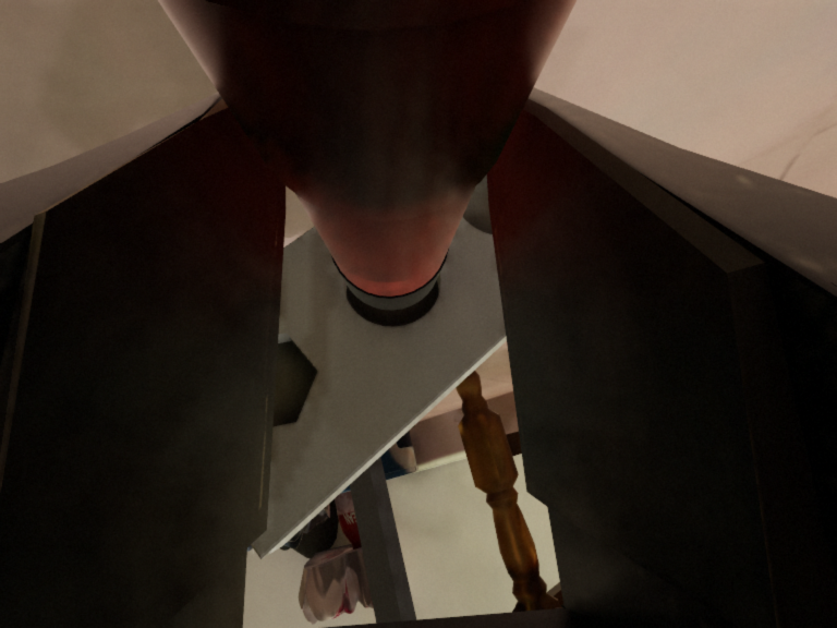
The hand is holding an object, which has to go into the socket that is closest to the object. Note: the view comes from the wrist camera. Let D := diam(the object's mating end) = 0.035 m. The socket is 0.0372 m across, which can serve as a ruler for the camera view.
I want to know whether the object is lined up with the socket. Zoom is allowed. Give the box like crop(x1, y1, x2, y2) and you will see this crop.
crop(150, 0, 640, 490)
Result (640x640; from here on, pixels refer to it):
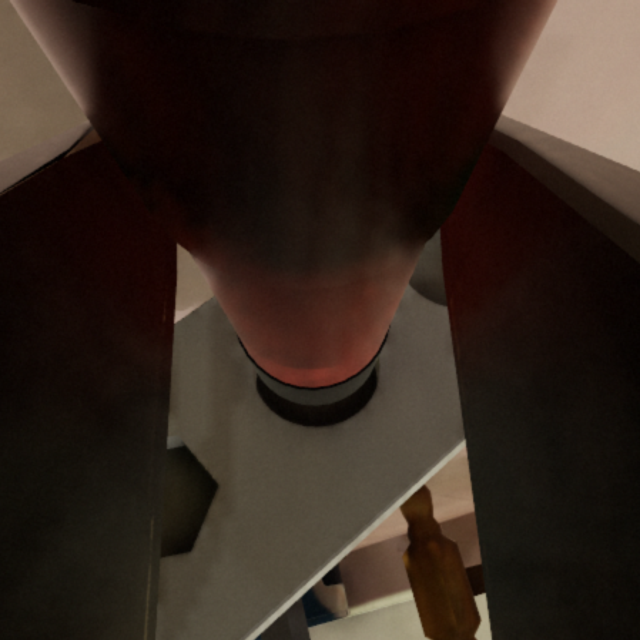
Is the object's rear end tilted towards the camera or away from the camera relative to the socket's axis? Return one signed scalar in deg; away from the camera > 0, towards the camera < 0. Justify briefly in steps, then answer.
If it were straight, the object would be seen about 27° from end-on
It's seen about 16° from end-on
Its rear end leans 27 - 16 = 11° towards the camera, so its leading end points away from the camera
=> -11
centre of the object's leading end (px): (314, 342)
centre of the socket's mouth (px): (316, 366)
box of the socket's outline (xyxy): [252, 310, 380, 427]
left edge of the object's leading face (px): (249, 344)
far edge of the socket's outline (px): (314, 310)
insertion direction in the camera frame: [-0.04, 0.35, 0.94]
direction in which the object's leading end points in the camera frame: [-0.05, 0.17, 0.98]
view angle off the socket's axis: 25°
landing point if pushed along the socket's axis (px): (315, 365)
